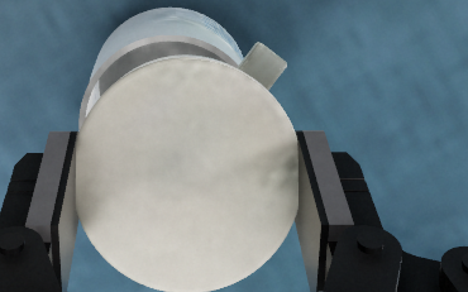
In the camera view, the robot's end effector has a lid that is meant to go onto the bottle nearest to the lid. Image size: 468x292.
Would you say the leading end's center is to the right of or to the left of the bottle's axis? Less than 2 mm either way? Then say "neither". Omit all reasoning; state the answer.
right
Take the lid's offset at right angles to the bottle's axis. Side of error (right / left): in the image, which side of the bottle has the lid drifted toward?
Right
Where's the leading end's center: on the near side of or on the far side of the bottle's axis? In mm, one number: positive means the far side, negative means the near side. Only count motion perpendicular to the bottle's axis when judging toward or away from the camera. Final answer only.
+6.4
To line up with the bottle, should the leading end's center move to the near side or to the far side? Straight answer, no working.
near side
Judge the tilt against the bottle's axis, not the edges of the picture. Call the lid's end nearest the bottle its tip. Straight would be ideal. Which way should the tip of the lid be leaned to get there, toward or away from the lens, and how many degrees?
Toward the lens, 8°
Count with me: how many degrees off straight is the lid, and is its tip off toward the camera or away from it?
8 degrees, away from the camera.
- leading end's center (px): (185, 159)
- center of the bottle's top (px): (170, 124)
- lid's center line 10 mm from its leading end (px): (186, 167)
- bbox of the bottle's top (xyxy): [78, 34, 261, 213]
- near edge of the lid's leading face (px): (183, 54)
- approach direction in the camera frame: [-0.01, -0.07, 1.00]
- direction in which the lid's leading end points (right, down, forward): [-0.01, 0.07, 1.00]
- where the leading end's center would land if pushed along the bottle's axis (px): (185, 147)
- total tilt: 8°
